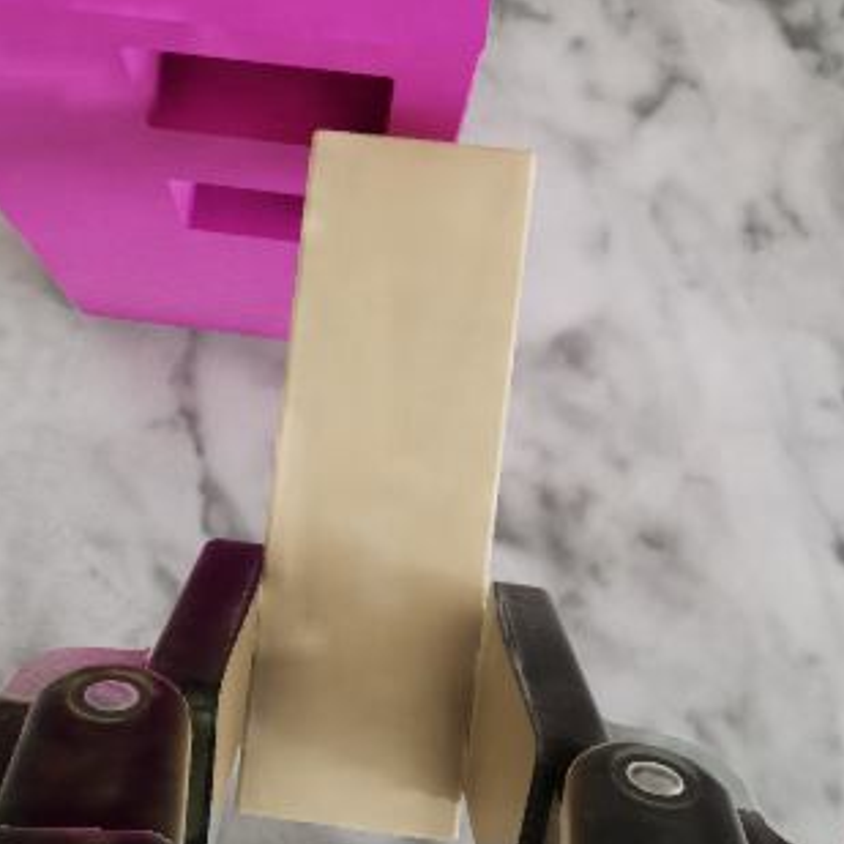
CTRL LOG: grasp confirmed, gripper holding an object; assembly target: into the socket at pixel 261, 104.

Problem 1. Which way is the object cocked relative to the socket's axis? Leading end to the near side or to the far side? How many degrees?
Near side, 9°

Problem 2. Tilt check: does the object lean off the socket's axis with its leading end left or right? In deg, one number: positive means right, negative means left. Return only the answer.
-1

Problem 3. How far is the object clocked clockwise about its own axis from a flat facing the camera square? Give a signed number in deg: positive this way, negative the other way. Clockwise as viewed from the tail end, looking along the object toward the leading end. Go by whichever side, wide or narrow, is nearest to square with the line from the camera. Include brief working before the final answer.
Across its leading end, its midline runs from (315, 145) to (527, 166)
Square to the camera, that would run from (315, 146) to (528, 166)
So it's rolled about 2° clockwise
So: +2
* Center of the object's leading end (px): (420, 156)
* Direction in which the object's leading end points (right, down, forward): [0.12, -0.99, 0.01]
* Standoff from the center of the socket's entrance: 3.5 mm
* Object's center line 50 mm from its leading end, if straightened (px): (365, 592)
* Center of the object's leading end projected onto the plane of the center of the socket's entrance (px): (424, 127)
